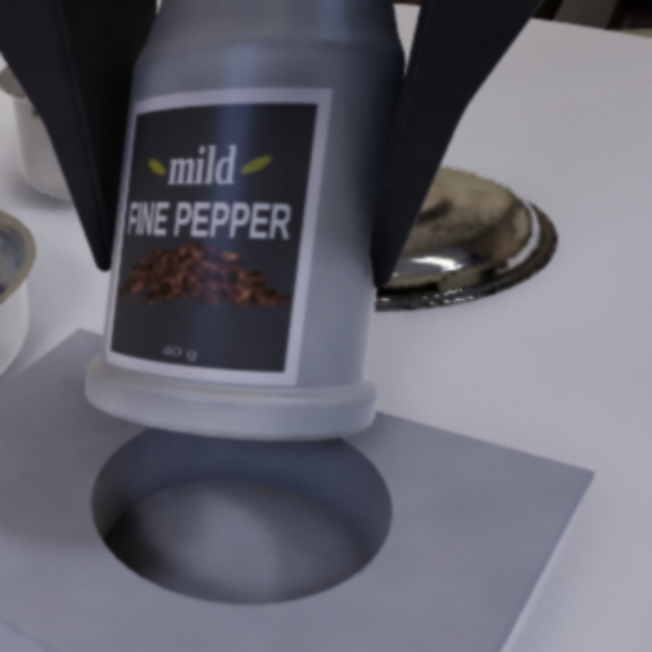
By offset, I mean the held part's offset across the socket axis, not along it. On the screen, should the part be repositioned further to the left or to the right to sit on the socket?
It should be repositioned further to the right.
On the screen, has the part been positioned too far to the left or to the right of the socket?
It has been positioned too far to the left.
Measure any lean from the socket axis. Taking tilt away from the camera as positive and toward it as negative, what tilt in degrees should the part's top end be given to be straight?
-24°
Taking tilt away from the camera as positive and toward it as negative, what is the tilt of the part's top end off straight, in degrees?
+24°
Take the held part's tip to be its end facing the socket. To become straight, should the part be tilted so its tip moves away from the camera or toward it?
It should be tilted so its tip moves away from the camera.
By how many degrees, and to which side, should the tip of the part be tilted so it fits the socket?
5° to the right
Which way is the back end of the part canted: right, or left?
It's canted right.
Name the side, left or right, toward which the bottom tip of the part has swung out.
left
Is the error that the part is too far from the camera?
Yes
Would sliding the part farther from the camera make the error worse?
Yes
